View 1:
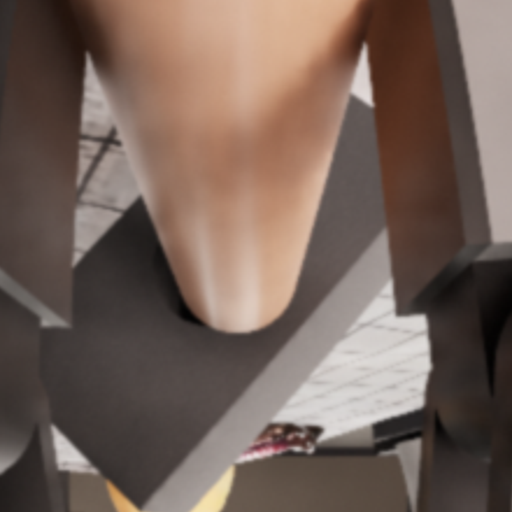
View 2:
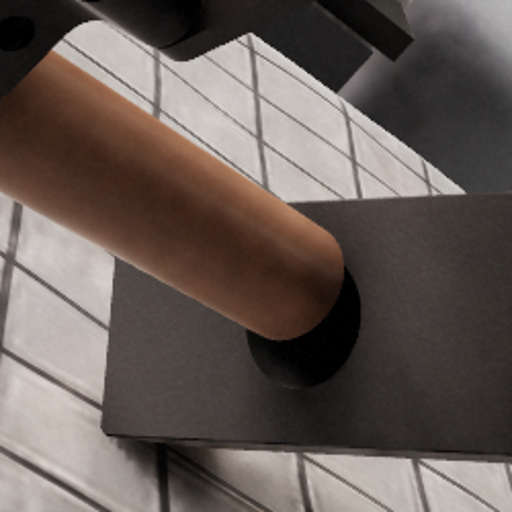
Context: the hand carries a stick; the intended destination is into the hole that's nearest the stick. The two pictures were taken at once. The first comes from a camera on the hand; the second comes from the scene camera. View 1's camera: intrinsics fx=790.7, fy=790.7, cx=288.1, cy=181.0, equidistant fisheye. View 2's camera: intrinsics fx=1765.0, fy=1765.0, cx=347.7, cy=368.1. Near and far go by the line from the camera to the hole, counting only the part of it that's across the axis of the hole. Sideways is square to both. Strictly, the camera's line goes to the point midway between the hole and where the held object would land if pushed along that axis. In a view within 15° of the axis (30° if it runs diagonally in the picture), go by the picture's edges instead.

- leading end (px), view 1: (237, 275)
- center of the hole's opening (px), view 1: (215, 263)
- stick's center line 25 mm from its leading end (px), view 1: (236, 247)
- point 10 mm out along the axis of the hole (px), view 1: (206, 247)
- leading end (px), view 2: (294, 283)
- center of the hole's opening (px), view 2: (302, 318)
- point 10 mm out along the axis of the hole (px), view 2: (274, 312)
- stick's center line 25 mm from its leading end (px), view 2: (223, 240)
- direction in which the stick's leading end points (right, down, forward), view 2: [0.54, 0.31, 0.78]
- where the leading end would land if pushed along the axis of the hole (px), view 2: (302, 285)
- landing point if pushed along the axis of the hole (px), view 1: (239, 279)
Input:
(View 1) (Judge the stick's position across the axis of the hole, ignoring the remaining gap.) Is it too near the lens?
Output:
Yes
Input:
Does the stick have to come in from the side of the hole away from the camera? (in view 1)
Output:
No
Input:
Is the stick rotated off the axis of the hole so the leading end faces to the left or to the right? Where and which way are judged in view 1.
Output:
left
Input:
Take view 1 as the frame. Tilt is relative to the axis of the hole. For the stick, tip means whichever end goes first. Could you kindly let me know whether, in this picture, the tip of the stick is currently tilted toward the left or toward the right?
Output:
The tip is tilted toward the left.
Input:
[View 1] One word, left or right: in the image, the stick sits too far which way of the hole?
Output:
right
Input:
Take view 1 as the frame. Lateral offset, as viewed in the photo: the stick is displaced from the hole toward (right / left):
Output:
Right
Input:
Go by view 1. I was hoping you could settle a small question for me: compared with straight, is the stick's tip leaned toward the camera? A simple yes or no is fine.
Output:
No
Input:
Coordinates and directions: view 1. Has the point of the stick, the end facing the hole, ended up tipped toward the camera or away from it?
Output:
Away from it
